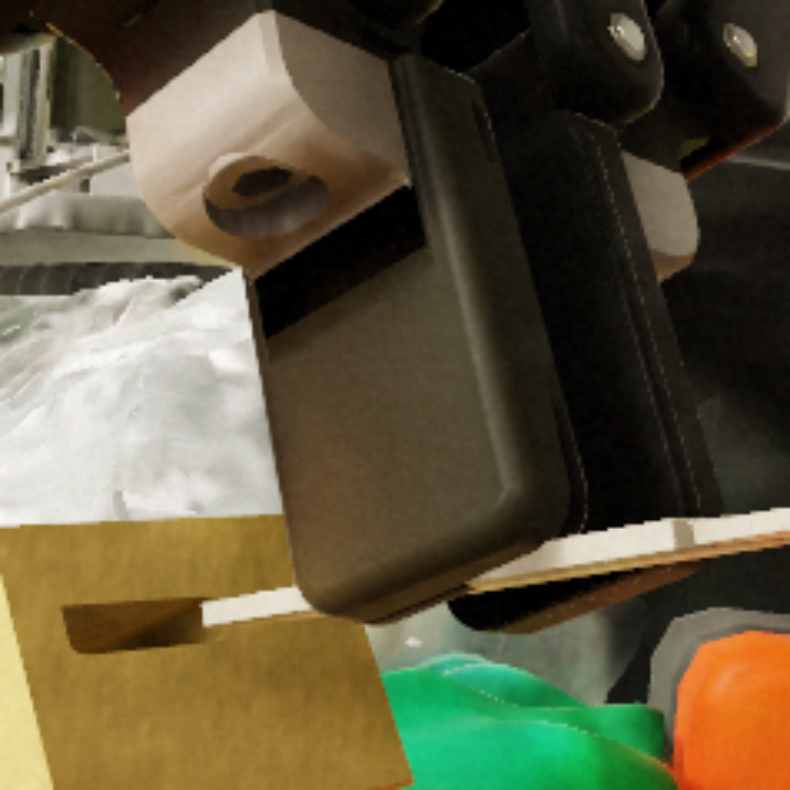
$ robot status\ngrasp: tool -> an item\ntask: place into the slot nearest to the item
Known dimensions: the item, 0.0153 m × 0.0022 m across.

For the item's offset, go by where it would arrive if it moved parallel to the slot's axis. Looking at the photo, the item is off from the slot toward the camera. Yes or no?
No

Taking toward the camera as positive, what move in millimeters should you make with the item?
8 mm

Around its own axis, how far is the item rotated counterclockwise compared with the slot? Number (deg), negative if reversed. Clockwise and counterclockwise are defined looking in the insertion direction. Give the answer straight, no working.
0

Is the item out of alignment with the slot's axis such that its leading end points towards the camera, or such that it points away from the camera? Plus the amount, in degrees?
away, 5°

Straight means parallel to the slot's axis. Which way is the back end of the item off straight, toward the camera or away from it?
Toward the camera, by 5°.

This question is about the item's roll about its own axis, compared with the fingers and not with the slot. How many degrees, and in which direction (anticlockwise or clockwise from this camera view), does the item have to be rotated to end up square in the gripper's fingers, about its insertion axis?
11°, clockwise

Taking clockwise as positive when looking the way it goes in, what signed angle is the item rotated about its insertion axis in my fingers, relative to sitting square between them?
-11°

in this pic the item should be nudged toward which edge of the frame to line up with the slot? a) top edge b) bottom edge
a

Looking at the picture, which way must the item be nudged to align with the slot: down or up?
Up

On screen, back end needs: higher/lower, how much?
Higher, 10°

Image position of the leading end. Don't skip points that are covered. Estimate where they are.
[268, 609]

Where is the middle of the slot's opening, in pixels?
[146, 623]

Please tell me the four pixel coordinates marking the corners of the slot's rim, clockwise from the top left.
[60, 606], [213, 593], [226, 640], [73, 656]

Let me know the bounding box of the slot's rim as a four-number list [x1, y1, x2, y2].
[60, 593, 226, 656]

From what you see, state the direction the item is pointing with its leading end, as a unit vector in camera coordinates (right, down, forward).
[-0.55, 0.24, 0.80]

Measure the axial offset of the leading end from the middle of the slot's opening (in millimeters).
6 mm

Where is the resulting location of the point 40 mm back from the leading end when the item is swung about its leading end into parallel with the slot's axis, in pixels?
[673, 424]

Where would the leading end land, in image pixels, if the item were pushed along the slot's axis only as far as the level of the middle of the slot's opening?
[221, 631]
